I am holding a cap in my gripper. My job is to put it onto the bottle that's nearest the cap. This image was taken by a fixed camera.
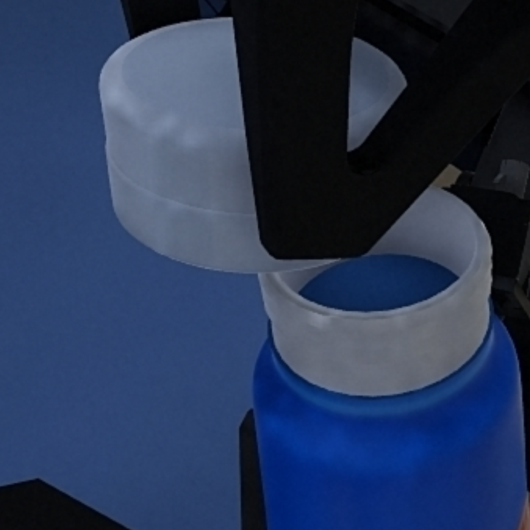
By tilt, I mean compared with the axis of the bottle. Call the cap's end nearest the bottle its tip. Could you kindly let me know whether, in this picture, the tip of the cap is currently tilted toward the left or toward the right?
The tip is tilted toward the left.
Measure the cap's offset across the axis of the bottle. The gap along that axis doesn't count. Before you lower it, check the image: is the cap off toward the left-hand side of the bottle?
Yes
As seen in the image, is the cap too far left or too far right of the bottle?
Too far left
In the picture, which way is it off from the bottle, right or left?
left
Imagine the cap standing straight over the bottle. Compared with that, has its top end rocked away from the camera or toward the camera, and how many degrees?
Away from the camera, 3 degrees.
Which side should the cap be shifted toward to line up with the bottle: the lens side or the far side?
the lens side
